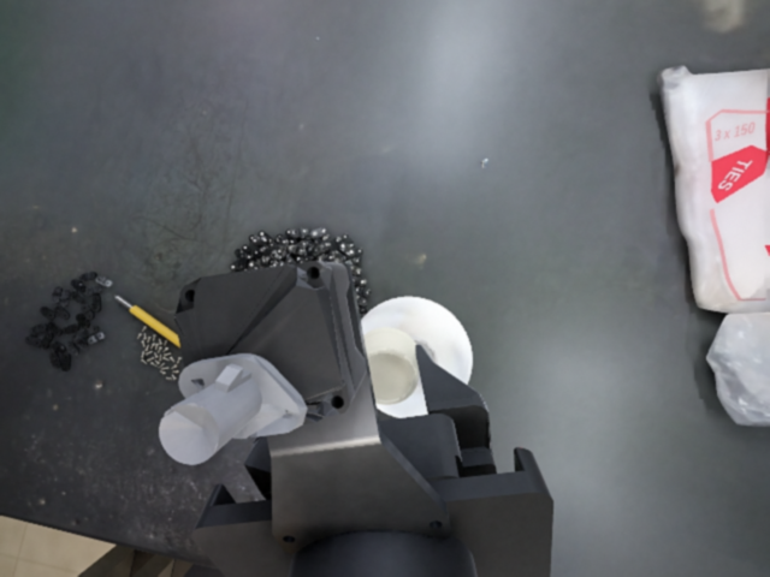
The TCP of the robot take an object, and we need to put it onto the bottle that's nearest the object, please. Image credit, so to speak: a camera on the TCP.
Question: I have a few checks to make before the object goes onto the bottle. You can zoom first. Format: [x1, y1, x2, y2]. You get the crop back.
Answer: [320, 290, 490, 460]
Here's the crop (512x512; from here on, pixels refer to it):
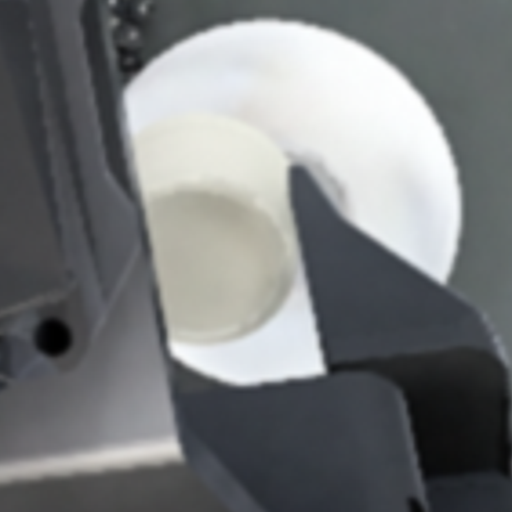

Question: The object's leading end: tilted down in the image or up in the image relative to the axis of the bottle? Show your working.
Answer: Leading end at (202, 199)
20 mm back along its center line: (197, 250)
If it were straight, that would be at (198, 210)
The difference has a component of 41.2 px down in the image
At about 5.4 px/mm, that's 41.2 / 5.4 = 7.6 mm
Its tail end leans asin(7.6 / 20) = 22° that way, so its leading end points up in the image
Final answer: Up

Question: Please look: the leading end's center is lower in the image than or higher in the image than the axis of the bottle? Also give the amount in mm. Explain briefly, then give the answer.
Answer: Leading end at (202, 199), bottle at (282, 219)
Gap along the axis ≈ 10.1 mm
Pushed straight on, it lands at (204, 194)
Its miss has a component of 25.0 px up in the image
Scale that way ≈ 4.66 px/mm
Offset = 25.0 / 4.66 = 5.4 mm
Final answer: Higher, 5.4 mm

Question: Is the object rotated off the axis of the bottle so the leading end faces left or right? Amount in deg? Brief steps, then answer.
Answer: Leading end at (202, 199)
20 mm back along its center line: (197, 250)
If it were straight, that would be at (198, 210)
The difference has a component of 1.3 px left
At about 5.33 px/mm, that's 1.3 / 5.33 = 0.2 mm
Its tail end leans asin(0.2 / 20) = 1° that way, so its leading end points right
Final answer: Right, 1°

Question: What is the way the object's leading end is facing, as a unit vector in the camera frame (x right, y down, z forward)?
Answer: [0.05, -0.29, 0.95]

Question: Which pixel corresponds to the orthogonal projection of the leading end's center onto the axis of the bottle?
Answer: (285, 225)

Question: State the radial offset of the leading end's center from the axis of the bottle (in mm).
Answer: 17.8 mm
